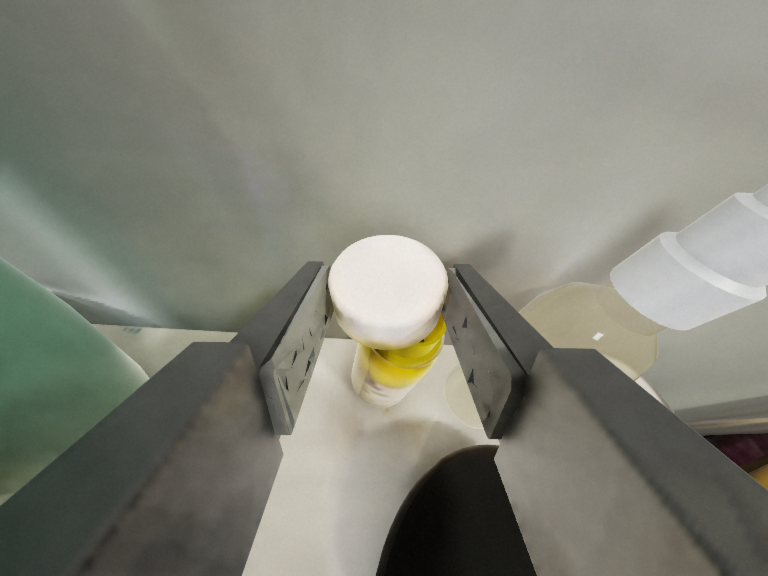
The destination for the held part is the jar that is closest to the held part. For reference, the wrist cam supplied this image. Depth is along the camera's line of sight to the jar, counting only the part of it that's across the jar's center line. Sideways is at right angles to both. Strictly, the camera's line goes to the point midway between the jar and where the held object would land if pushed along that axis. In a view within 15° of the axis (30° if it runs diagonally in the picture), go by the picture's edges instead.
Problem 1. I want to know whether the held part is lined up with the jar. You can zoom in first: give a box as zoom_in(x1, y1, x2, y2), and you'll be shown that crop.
zoom_in(220, 170, 500, 450)
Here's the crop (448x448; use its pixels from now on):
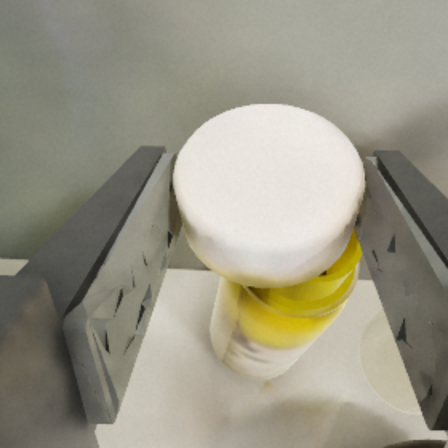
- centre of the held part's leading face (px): (267, 212)
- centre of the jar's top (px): (309, 229)
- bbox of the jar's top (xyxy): [253, 184, 363, 282]
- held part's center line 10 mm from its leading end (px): (268, 178)
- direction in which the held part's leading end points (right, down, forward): [-0.01, 0.61, 0.79]
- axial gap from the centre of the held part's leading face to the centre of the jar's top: 13.2 mm
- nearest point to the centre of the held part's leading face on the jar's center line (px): (327, 194)
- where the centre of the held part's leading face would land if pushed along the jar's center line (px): (256, 246)

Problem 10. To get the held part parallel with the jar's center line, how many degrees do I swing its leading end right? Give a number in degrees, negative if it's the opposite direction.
-9.2

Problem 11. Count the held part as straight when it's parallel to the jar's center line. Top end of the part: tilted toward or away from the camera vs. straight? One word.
toward

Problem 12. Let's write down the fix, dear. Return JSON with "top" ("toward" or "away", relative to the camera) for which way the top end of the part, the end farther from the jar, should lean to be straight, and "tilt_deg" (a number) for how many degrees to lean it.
{"top": "away", "tilt_deg": 3.9}

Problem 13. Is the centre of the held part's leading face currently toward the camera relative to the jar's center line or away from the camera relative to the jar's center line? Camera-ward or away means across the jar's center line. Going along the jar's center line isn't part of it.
toward

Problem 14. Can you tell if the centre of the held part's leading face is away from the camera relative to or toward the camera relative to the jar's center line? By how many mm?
toward, 10.0 mm

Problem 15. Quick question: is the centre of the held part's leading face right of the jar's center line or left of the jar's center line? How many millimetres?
left, 9.2 mm

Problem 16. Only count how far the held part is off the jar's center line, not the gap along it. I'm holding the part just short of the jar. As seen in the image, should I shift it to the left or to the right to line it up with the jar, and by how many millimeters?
To the right, 9.2 mm
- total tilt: 10.0°
